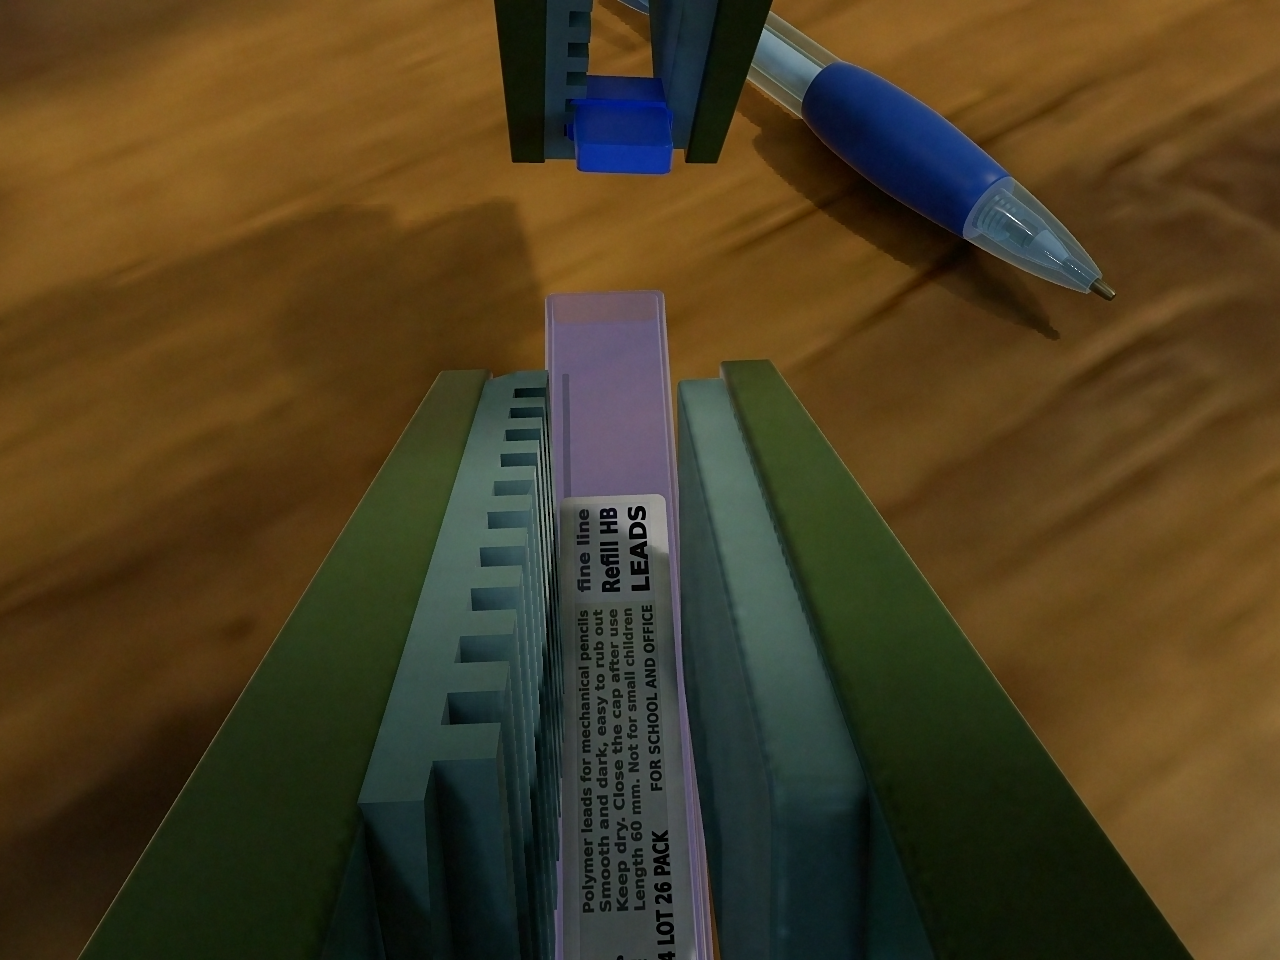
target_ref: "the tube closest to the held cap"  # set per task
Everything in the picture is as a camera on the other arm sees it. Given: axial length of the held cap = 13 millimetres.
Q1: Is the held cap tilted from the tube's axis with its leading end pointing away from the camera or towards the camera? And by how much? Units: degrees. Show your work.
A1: Leading end at (625, 159)
10 mm back along its center line: (618, 108)
If it were straight, that would be at (621, 91)
The difference has a component of 15.7 px away from the camera
At about 8.04 px/mm, that's 15.7 / 8.04 = 2.0 mm
Its tail end leans asin(2.0 / 10) = 12° that way, so its leading end points towards the camera
=> towards, 12°
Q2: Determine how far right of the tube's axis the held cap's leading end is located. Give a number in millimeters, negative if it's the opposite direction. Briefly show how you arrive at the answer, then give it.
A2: Leading end at (625, 159), tube at (605, 308)
Gap along the axis ≈ 16.6 mm
Pushed straight in, it lands at (632, 287)
Its miss has a component of 27.8 px right
Scale that way ≈ 11.14 px/mm
Offset = 27.8 / 11.14 = 2.5 mm
=> 2.5
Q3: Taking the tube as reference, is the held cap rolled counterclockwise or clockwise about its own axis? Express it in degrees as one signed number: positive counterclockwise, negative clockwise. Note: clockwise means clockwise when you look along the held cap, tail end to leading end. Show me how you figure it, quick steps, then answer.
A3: Across its leading end, its midline runs from (576, 157) to (672, 161)
Matched to the tube, that would run from (576, 162) to (673, 156)
So it's rolled about 6° counterclockwise
=> 6
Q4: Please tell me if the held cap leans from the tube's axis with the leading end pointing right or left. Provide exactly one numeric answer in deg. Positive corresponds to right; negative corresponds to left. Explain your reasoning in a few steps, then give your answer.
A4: Leading end at (625, 159)
10 mm back along its center line: (618, 108)
If it were straight, that would be at (621, 91)
The difference has a component of 3.4 px left
At about 9.81 px/mm, that's 3.4 / 9.81 = 0.3 mm
Its tail end leans asin(0.3 / 10) = 2° that way, so its leading end points right
=> 2
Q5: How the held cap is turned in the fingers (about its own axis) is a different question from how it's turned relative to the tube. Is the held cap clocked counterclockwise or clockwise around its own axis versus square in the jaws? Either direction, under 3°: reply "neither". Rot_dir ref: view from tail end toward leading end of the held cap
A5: neither
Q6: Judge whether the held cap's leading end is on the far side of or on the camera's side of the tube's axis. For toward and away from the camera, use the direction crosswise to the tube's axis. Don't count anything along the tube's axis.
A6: camera's side
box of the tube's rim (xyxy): [551, 292, 657, 324]
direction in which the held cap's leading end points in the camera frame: [0.08, 0.71, -0.70]
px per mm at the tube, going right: 11.0
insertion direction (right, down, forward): [0.04, 0.84, -0.55]
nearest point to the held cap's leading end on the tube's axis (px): (600, 181)
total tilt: 11°
